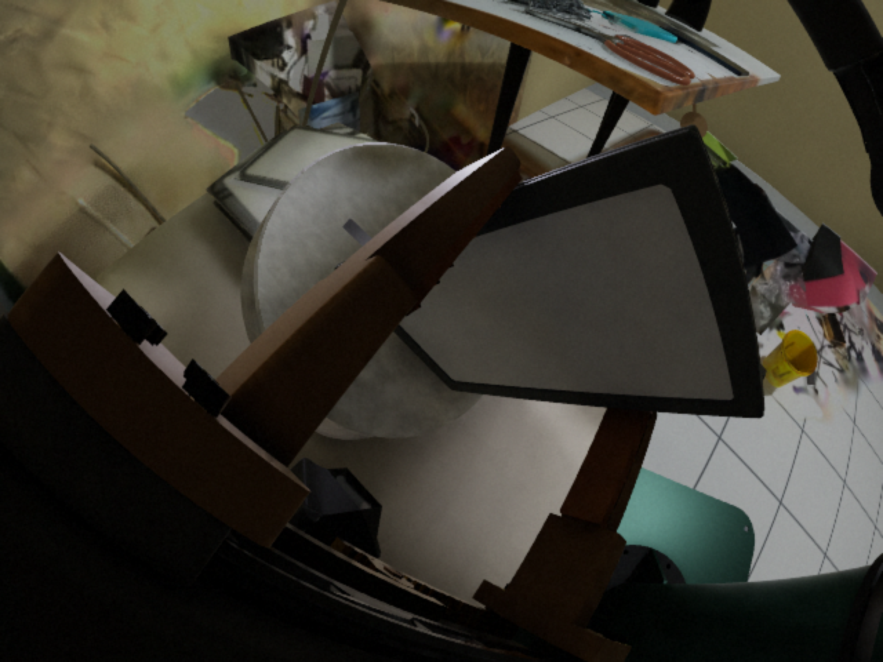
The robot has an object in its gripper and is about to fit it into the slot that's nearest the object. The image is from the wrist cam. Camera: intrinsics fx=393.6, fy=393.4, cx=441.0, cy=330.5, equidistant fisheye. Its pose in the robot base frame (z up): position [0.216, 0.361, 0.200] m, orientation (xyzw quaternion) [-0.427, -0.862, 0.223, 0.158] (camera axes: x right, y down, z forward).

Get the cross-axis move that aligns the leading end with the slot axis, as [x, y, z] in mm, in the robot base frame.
[-19.1, -6.7, 5.8]
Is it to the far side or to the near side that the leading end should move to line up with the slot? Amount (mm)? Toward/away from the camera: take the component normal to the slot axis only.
Far side, 11.8 mm
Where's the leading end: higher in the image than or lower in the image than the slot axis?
Lower
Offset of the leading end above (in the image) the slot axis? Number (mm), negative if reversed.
-17.4
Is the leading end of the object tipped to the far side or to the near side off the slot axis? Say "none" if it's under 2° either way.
none
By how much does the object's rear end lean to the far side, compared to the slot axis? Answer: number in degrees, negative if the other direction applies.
1
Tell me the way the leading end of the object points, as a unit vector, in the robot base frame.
[0.01, -0.66, -0.75]
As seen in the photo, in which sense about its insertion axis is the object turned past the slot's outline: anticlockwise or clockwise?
clockwise
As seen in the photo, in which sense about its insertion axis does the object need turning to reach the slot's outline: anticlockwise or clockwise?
anticlockwise
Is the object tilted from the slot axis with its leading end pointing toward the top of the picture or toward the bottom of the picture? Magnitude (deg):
0°
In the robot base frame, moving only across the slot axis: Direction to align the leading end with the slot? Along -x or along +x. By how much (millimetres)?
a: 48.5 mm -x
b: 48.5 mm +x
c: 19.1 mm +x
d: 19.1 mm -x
d
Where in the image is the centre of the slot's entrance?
(410, 283)
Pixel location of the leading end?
(398, 332)
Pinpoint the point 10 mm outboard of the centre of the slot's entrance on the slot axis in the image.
(424, 279)
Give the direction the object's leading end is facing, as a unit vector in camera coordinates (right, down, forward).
[-0.60, 0.04, 0.80]
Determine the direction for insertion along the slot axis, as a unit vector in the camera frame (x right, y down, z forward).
[-0.59, 0.04, 0.81]
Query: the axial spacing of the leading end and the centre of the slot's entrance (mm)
5.0 mm
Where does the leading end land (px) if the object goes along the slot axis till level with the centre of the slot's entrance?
(392, 332)
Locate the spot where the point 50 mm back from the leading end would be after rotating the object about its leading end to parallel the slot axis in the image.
(494, 324)
